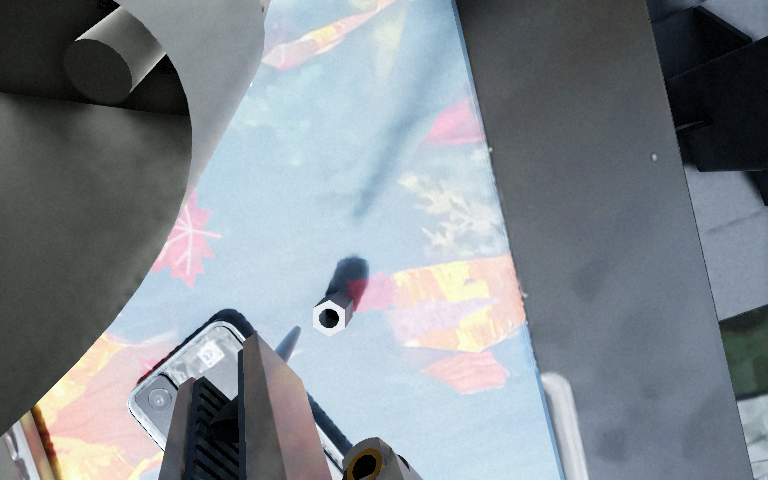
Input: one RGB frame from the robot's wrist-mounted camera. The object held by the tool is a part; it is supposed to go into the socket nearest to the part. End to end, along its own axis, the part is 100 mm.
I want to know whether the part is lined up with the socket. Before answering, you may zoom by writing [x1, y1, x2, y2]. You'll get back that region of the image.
[260, 270, 360, 370]
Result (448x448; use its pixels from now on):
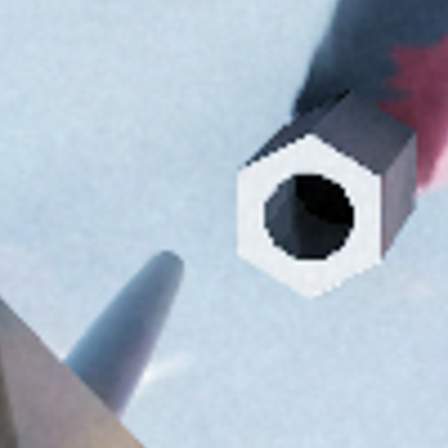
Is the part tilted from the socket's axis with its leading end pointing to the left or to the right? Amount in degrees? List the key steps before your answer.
Leading end at x=165, y=269
30 mm back along its center line: x=111, y=355
If it were straight, that would be at x=66, y=373
The difference has a component of 44.6 px to the right
At about 12.41 px/mm, that's 44.6 / 12.41 = 3.6 mm
Its tail end leans asin(3.6 / 30) = 7° that way, so its leading end points to the left
Final answer: Left, 7°
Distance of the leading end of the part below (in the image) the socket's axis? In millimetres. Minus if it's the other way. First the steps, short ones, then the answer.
Leading end at x=165, y=269, socket at x=308, y=216
Gap along the axis ≈ 23.4 mm
Pushed straight in, it lands at x=226, y=206
Its miss has a component of 8.3 px toward the top of the picture
Scale that way ≈ 9.75 px/mm
Offset = 8.3 / 9.75 = 0.9 mm
Final answer: -0.9
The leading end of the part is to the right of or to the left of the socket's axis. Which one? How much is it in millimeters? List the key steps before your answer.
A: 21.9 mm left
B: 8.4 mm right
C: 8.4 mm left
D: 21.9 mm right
Leading end at x=165, y=269, socket at x=308, y=216
Gap along the axis ≈ 23.4 mm
Pushed straight in, it lands at x=226, y=206
Its miss has a component of 82.1 px to the left
Scale that way ≈ 9.8 px/mm
Offset = 82.1 / 9.8 = 8.4 mm
Final answer: C
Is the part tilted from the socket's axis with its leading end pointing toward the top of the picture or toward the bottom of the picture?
Down
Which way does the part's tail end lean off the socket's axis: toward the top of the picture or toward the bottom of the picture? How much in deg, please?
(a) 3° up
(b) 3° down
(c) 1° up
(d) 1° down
a
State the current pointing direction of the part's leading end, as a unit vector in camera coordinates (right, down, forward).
[-0.02, -0.06, 1.00]
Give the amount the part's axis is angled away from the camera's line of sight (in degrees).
15°
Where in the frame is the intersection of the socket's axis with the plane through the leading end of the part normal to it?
x=256, y=281
